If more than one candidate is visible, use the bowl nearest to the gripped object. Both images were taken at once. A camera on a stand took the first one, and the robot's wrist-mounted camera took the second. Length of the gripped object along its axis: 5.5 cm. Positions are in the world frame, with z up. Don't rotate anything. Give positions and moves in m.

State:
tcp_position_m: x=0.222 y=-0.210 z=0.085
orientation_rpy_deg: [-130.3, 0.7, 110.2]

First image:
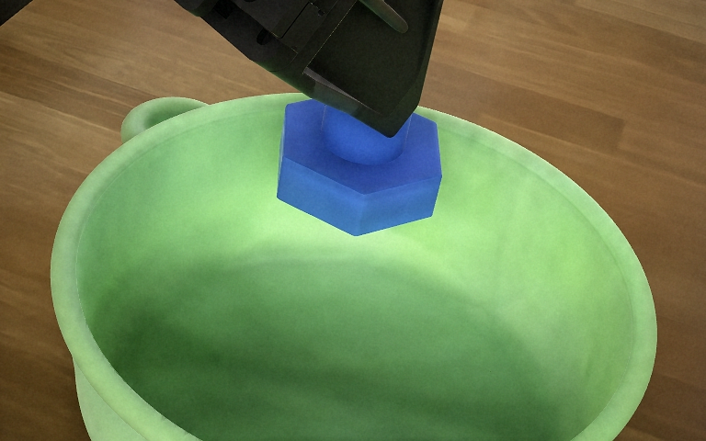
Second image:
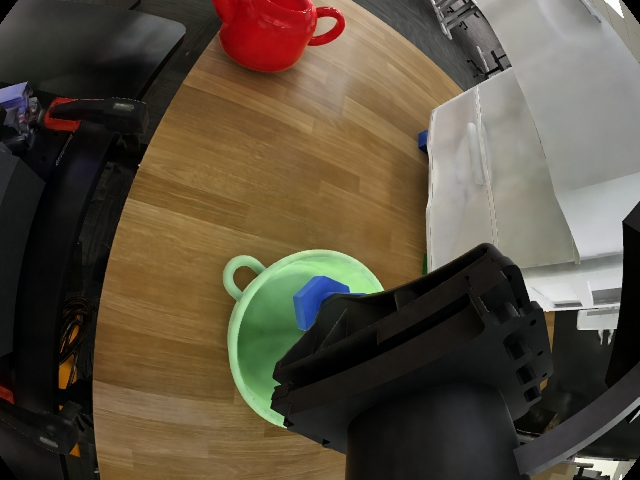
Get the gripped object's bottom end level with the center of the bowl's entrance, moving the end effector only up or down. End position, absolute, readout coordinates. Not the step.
x=0.222 y=-0.210 z=0.084
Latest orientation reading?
[-130.3, 0.7, 110.2]
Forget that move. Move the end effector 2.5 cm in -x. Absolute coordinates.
x=0.197 y=-0.210 z=0.085
